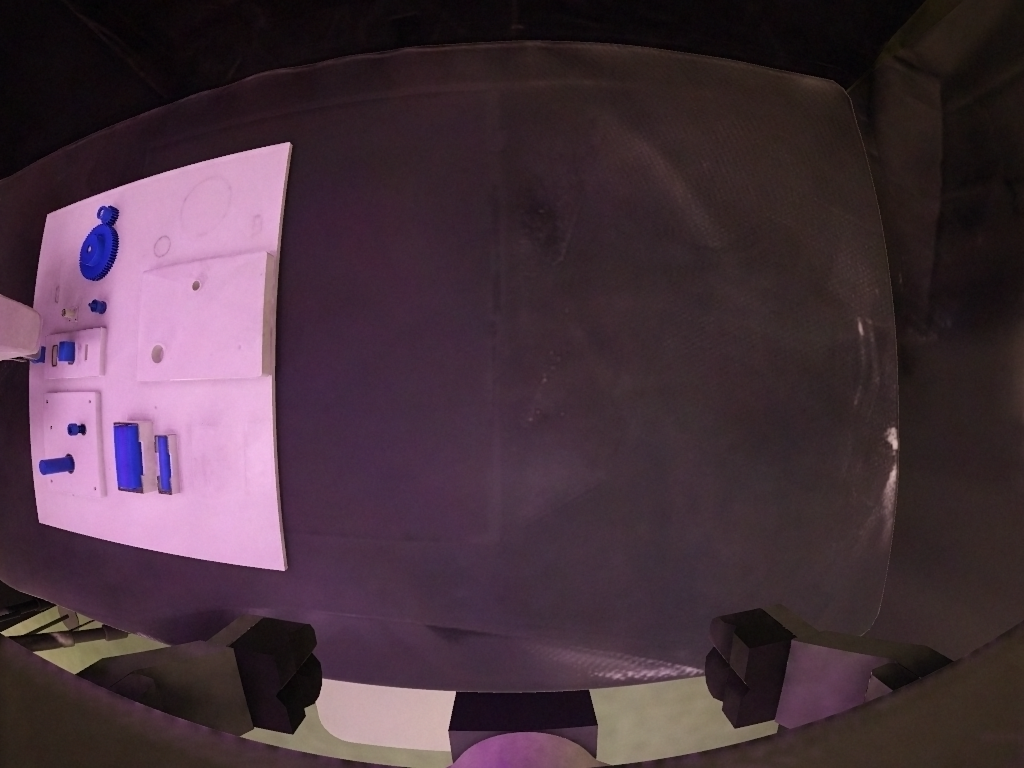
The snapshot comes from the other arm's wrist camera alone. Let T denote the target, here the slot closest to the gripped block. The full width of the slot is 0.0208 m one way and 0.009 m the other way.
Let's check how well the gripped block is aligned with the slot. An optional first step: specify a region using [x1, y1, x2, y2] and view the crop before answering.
[0, 310, 100, 410]
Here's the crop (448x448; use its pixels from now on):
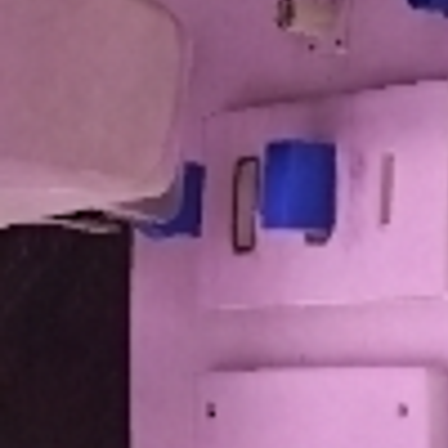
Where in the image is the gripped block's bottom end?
[197, 202]
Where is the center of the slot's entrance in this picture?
[244, 204]
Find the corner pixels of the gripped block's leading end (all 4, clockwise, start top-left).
[193, 167], [206, 164], [200, 237], [188, 239]
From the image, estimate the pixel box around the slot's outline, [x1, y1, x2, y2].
[234, 162, 255, 247]
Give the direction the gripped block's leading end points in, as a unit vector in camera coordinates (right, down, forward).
[0.03, 0.09, 1.00]
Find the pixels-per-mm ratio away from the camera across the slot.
1.9
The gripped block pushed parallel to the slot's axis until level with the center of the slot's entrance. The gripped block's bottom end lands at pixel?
[244, 206]
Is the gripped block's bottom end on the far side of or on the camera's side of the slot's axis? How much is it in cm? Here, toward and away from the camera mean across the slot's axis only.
Can't tell exactly from this view: probably between 0.80 cm to the camera's side and 0.20 cm to the far side. A closer look or another angle would help.
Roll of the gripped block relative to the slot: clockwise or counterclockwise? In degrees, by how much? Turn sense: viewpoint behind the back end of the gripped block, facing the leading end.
Can't tell exactly from this view: somewhere between 22.0 degrees clockwise and 7.0 degrees counterclockwise. I'd look again from closer, or from another side.
